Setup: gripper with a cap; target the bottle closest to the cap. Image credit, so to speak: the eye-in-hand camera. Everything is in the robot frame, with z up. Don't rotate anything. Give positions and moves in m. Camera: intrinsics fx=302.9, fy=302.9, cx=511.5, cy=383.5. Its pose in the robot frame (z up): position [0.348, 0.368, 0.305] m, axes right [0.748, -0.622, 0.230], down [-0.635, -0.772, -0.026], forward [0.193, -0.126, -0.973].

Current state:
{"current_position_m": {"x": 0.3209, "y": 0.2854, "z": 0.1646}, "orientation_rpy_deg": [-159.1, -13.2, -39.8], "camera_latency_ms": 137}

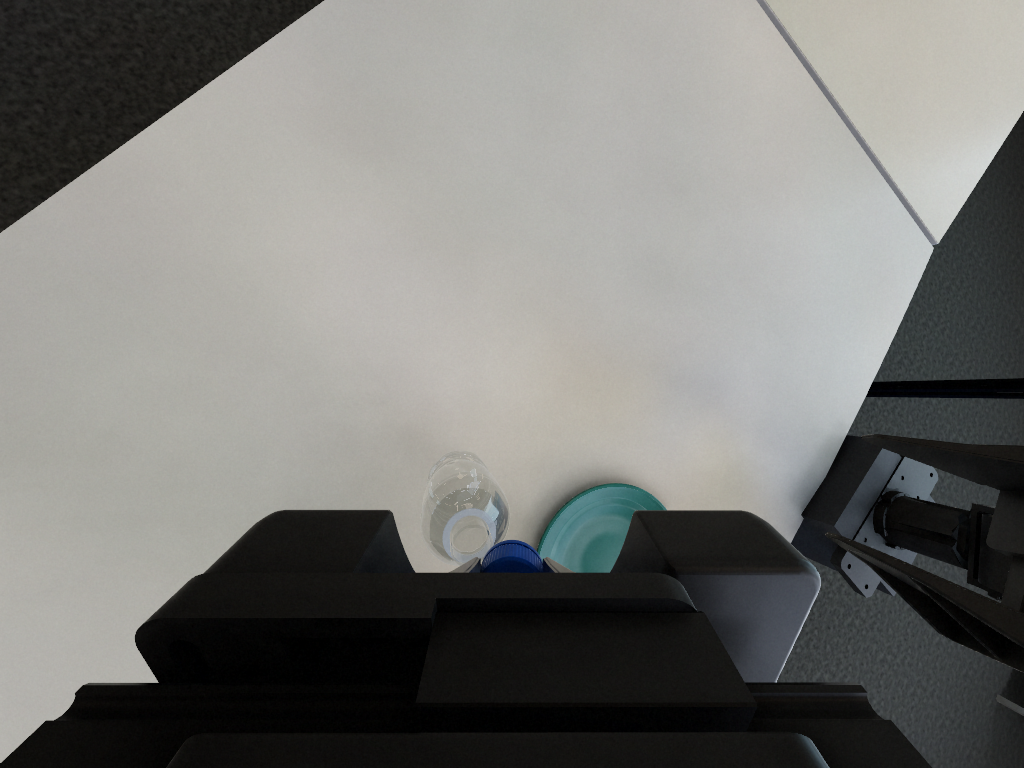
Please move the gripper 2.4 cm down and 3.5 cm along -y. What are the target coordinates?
{"x": 0.3209, "y": 0.2504, "z": 0.1406}
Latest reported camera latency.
137 ms
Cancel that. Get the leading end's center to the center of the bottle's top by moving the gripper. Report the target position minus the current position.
{"x": -0.0131, "y": 0.0094, "z": -0.0304}
